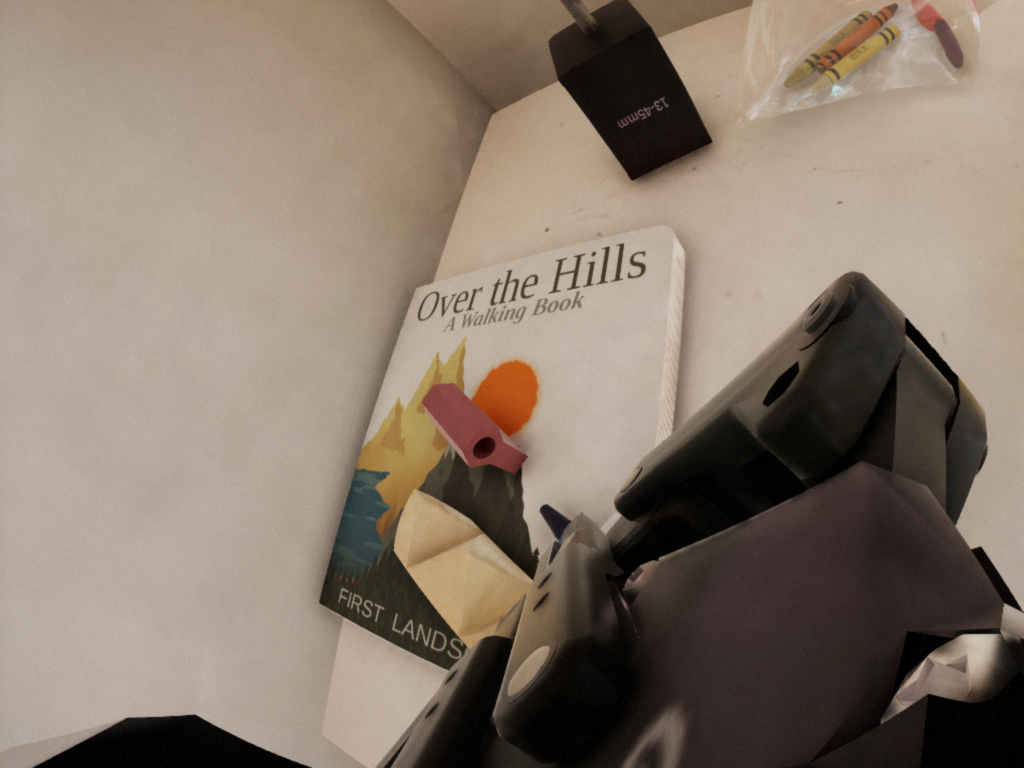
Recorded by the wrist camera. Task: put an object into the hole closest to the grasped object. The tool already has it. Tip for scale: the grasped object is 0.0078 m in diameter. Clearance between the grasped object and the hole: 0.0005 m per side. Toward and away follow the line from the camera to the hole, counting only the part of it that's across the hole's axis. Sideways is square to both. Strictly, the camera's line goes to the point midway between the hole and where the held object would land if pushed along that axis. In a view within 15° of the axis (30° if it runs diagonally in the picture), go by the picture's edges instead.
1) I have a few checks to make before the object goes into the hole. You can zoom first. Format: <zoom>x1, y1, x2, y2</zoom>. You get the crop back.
<zoom>440, 420, 580, 560</zoom>
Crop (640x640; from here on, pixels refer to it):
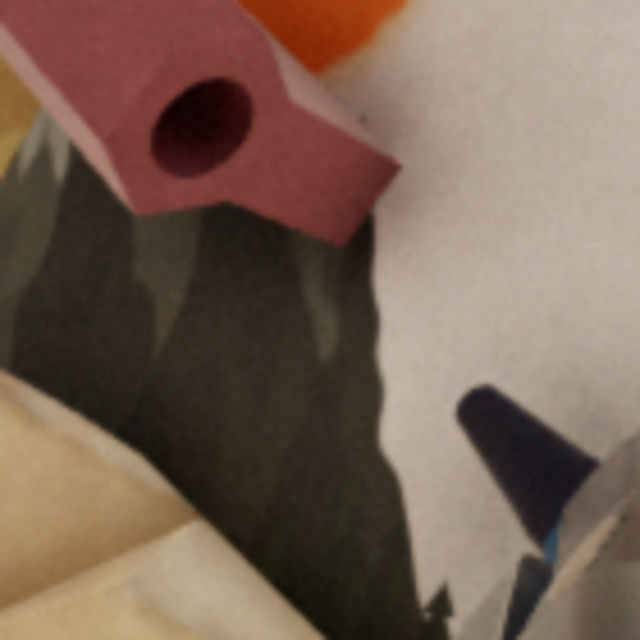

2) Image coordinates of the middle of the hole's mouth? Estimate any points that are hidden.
(202, 128)

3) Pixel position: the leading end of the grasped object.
(471, 400)

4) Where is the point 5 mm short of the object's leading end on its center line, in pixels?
(516, 447)

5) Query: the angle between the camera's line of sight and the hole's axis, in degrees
46

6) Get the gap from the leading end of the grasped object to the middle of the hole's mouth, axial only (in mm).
29

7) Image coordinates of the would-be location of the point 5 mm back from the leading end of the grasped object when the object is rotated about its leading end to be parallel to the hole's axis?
(514, 444)

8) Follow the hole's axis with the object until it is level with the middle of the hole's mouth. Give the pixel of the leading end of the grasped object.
(258, 174)

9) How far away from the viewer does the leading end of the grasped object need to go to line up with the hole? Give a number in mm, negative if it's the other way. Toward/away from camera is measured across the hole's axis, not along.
-8

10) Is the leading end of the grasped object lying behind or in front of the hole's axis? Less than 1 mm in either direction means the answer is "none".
behind

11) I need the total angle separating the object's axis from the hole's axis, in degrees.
5
